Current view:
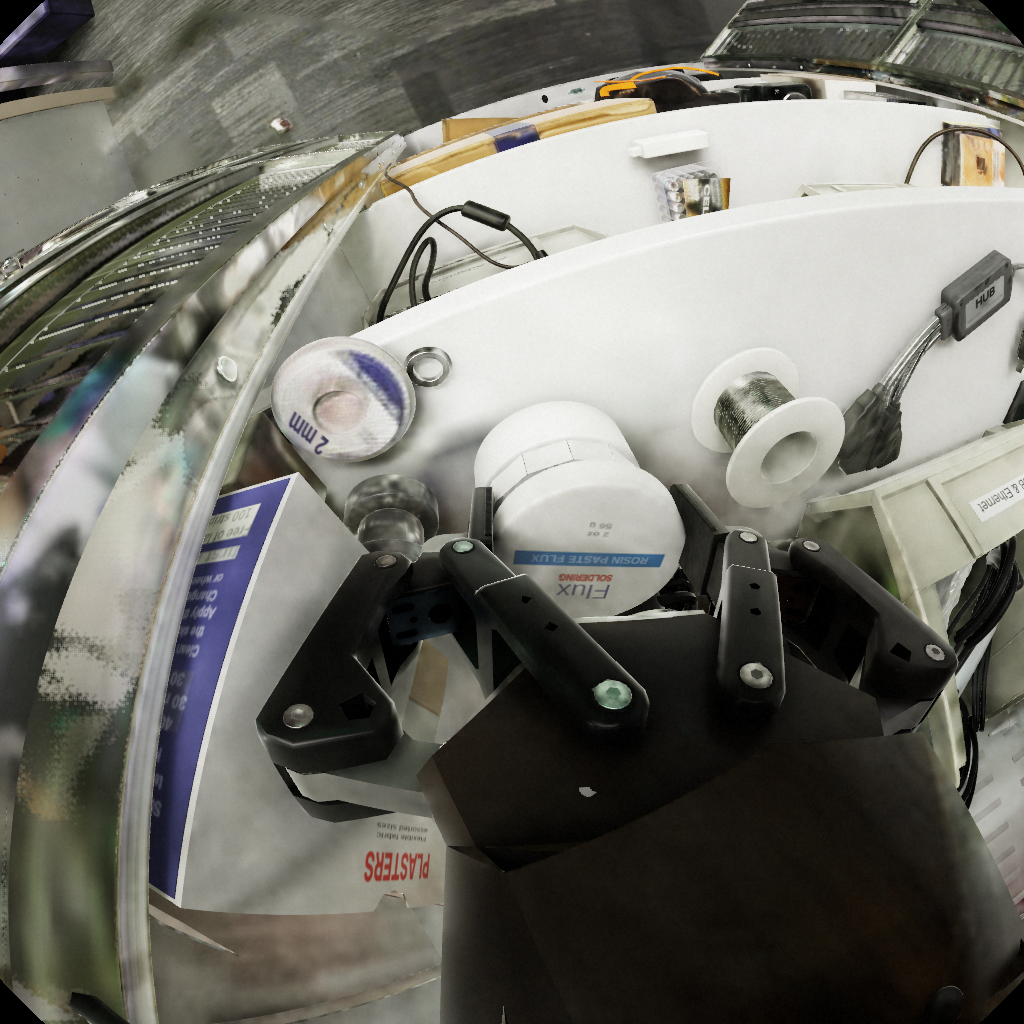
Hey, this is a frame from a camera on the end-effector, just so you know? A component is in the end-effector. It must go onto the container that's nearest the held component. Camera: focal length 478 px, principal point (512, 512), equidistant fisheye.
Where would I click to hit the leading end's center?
(584, 536)

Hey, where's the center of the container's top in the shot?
(568, 520)

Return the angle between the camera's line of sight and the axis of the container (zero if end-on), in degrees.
51

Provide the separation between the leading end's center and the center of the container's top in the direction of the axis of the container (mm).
10

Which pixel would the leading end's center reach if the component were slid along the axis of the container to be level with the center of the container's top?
(577, 515)

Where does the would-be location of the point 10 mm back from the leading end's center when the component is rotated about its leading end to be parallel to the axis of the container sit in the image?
(592, 559)

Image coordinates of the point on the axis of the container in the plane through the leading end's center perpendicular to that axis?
(575, 541)

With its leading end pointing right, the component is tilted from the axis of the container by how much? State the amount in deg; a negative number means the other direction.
4

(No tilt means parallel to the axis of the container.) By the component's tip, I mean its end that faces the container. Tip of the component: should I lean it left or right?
Left.

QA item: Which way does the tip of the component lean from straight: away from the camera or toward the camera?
The tip leans 9° away from the camera.

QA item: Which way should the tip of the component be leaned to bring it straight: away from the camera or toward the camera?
The tip should be leaned 9° toward the camera.

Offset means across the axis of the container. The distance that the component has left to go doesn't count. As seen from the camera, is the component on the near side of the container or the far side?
near
